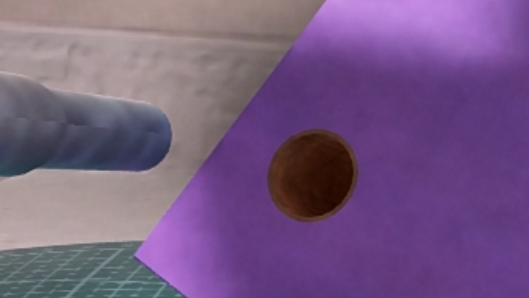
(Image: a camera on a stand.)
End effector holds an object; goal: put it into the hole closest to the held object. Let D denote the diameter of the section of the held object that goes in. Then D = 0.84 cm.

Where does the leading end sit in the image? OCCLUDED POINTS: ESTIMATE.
[145, 137]
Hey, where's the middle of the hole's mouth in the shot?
[312, 175]
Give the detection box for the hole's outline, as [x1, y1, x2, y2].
[271, 133, 353, 217]
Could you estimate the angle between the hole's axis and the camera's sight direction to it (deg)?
28
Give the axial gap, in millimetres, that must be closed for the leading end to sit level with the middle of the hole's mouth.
23.9 mm
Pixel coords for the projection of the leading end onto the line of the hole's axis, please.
[188, 134]
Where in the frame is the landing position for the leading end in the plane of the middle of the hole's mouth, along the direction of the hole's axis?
[276, 177]
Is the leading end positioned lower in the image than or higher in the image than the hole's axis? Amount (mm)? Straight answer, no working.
1.4 mm lower
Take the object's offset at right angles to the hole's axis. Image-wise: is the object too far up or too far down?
Too far down
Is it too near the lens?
No
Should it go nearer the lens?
Yes
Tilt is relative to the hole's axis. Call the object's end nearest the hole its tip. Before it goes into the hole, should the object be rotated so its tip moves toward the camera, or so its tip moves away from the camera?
It should be rotated so its tip moves toward the camera.
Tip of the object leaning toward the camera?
No
